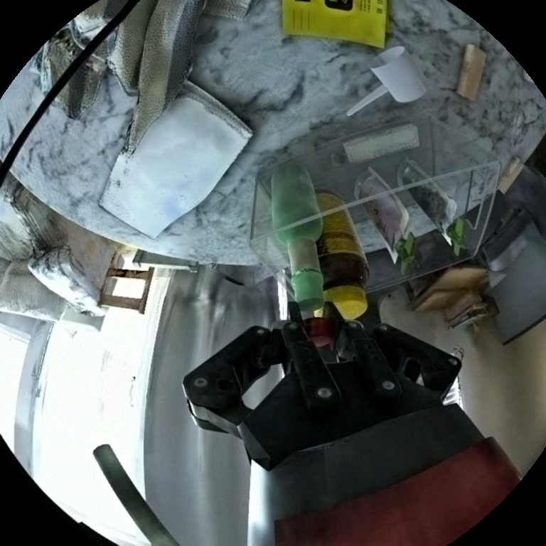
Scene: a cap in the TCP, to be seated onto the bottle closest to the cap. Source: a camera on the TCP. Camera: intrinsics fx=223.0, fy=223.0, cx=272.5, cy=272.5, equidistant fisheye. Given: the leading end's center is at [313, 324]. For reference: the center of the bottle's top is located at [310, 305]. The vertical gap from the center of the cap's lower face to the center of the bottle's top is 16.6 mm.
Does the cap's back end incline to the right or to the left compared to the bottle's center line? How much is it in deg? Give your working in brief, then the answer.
Leading end at [313, 324]
10 mm back along its center line: [314, 337]
If it were straight, that would be at [314, 338]
The difference has a component of 0.0 px to the right
At about 1.47 px/mm, that's 0.0 / 1.47 = 0.0 mm
Its back end leans asin(0.0 / 10) = 0° that way
Answer: 0°
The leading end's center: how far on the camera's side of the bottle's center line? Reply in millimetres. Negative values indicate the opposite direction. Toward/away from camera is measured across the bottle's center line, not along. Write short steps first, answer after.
Leading end at [313, 324], bottle at [310, 305]
Gap along the axis ≈ 16.6 mm
Pushed straight on, it lands at [310, 304]
Its miss has a component of 1.3 px nearer to the camera
Scale that way ≈ 0.62 px/mm
Offset = 1.3 / 0.62 = 2.1 mm
Answer: +2.1
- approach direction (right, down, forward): [-0.03, -0.80, 0.59]
